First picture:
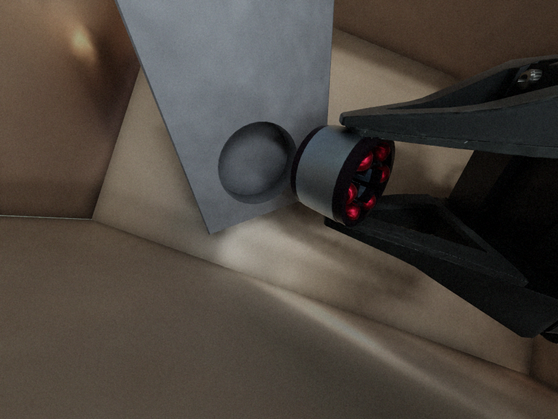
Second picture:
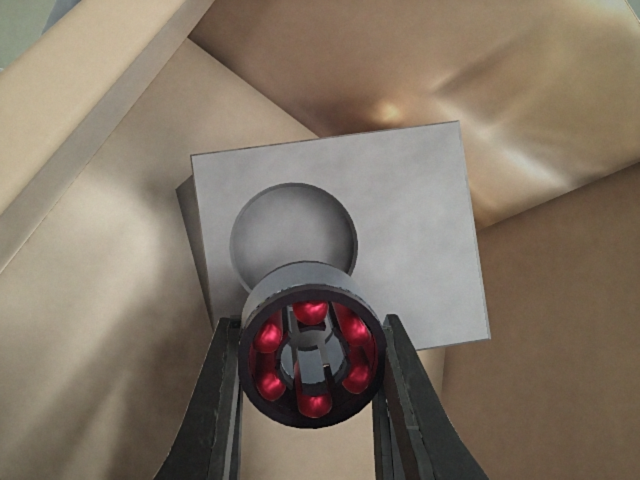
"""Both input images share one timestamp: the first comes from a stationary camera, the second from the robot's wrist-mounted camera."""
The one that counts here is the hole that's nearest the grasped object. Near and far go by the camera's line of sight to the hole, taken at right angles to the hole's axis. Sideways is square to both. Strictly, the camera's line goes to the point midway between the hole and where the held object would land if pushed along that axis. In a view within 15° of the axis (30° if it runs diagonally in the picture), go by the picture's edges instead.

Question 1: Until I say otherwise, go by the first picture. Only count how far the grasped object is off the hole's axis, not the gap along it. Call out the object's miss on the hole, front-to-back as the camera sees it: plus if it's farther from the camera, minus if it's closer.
+14 mm
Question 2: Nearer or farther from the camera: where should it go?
nearer
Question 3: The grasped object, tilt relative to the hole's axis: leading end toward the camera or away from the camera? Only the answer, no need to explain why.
toward
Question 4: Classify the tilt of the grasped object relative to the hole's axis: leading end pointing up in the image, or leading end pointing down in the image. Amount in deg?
11 degrees down
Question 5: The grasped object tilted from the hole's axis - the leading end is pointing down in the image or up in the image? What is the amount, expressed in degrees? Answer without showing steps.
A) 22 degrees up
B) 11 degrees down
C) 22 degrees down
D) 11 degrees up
B
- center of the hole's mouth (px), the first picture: [261, 167]
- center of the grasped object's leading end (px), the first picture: [318, 166]
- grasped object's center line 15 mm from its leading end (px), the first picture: [348, 177]
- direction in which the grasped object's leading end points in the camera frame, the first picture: [-0.66, -0.40, 0.64]
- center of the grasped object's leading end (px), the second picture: [306, 321]
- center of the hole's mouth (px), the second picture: [294, 246]
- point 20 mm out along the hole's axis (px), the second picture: [294, 246]
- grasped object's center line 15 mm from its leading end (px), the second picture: [310, 344]
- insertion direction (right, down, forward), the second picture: [-0.06, 0.02, 1.00]
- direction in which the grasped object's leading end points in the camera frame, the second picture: [-0.10, -0.23, 0.97]
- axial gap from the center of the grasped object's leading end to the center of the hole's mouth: 17 mm
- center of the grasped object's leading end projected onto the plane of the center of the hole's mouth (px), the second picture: [304, 313]
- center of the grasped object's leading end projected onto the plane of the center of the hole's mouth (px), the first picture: [299, 155]
